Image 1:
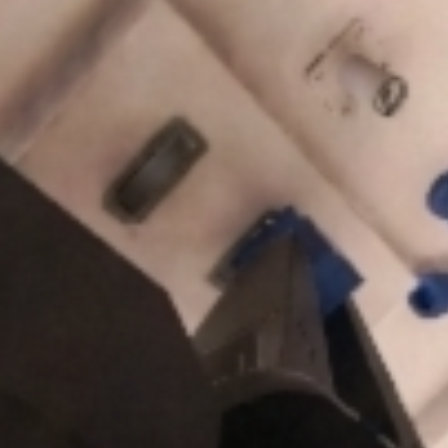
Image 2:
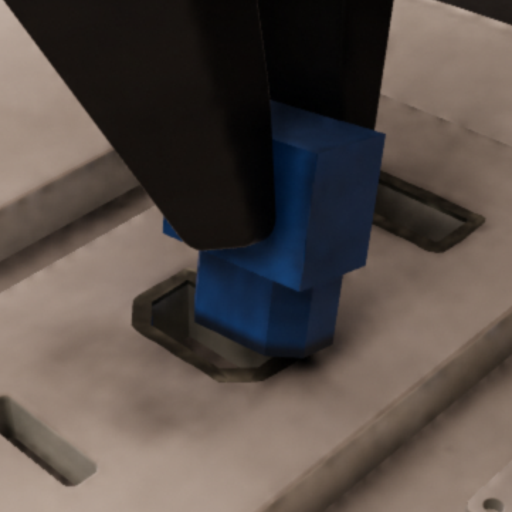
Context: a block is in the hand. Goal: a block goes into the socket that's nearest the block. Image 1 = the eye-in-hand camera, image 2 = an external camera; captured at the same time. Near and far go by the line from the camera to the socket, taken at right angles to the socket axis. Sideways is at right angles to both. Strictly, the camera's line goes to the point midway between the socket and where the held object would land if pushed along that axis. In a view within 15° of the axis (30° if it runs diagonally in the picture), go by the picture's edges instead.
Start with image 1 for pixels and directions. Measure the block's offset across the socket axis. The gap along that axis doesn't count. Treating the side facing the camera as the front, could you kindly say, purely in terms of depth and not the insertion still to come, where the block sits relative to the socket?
In front of it

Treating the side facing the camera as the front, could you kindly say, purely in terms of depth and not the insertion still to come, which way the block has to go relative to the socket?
Toward the back

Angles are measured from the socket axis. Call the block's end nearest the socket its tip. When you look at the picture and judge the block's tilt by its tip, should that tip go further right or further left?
The tip should go further left.

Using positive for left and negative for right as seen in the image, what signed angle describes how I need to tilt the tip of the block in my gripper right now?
6°

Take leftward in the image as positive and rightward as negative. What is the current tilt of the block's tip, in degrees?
-6°

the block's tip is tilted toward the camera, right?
no

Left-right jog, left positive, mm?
5.6 mm

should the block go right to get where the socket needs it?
no
